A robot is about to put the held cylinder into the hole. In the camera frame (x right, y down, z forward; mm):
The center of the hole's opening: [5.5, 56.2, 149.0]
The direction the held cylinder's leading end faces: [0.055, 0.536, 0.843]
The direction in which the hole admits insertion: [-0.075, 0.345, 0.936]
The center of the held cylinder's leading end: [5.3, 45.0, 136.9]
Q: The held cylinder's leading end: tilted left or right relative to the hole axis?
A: Right
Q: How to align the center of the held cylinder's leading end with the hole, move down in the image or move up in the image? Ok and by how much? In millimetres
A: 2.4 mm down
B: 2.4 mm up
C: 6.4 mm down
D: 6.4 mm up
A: C
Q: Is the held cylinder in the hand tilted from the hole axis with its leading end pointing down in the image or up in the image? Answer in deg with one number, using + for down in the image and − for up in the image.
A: 12
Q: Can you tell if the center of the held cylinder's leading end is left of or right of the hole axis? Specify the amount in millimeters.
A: 1.3 mm left
